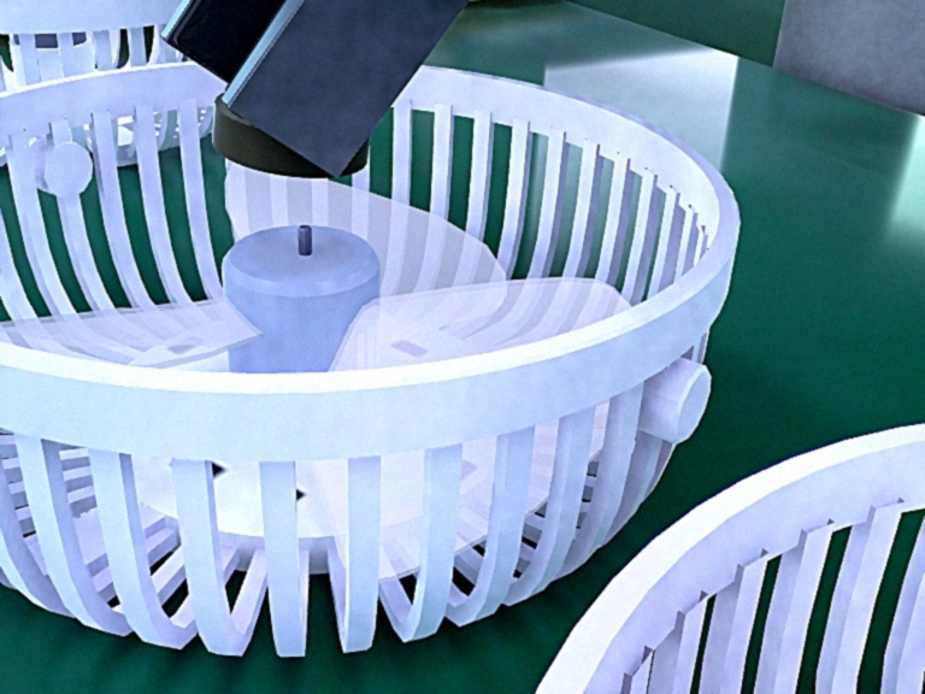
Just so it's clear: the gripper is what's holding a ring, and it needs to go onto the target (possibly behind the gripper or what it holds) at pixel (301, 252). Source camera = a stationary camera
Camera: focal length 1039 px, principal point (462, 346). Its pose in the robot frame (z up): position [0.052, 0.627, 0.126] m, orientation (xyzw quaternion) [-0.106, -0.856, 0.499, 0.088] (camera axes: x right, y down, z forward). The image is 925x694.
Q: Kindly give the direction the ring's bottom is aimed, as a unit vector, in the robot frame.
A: [0.13, -0.02, -0.99]
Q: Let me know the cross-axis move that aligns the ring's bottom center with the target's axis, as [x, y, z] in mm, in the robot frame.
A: [-1.0, 2.1, 0.0]
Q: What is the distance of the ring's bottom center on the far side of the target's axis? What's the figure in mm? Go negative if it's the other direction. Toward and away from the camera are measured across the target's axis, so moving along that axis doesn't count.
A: 2
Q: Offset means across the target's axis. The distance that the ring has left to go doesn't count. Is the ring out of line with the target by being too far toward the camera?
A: No
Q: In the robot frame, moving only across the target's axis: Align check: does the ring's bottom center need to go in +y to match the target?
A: Yes
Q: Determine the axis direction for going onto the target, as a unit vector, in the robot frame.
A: [0.00, 0.00, -1.00]
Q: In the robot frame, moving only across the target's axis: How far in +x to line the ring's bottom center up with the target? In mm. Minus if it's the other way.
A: -1
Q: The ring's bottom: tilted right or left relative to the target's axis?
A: Left
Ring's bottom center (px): (291, 149)
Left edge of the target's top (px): (224, 254)
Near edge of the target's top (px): (302, 285)
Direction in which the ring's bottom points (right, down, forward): [-0.17, 0.87, 0.47]
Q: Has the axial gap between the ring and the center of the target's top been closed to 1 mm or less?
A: No
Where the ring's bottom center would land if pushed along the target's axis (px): (294, 248)
